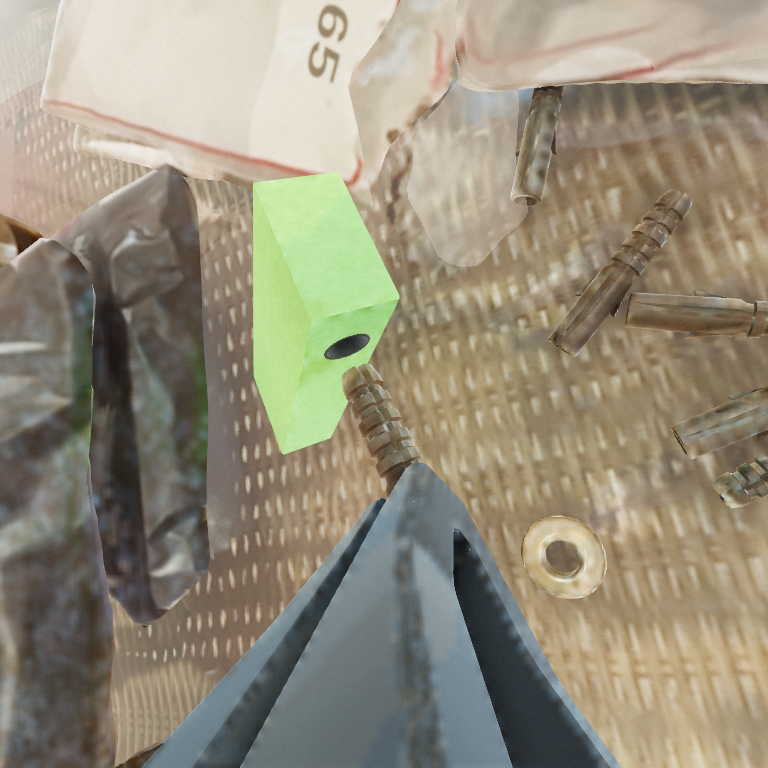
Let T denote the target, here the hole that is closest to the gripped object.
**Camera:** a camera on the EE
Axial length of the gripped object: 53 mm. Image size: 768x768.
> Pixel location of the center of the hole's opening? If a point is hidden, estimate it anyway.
(347, 347)
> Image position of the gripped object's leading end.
(355, 371)
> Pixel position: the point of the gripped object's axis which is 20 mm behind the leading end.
(393, 451)
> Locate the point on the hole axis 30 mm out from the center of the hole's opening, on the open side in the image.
(399, 466)
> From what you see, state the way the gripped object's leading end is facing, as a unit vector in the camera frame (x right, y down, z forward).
[-0.41, -0.83, 0.37]
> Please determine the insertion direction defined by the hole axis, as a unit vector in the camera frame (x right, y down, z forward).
[-0.40, -0.88, 0.28]
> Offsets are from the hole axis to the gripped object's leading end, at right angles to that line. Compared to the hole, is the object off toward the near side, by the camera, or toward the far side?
Toward the near side, 3 mm.
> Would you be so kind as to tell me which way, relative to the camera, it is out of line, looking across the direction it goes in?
Toward the camera
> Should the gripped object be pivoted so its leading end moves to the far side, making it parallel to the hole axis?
no
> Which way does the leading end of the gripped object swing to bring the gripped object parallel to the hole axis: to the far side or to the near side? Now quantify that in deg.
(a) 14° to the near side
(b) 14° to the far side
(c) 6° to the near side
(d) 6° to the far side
c
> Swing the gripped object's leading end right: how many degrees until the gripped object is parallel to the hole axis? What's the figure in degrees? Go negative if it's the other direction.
2
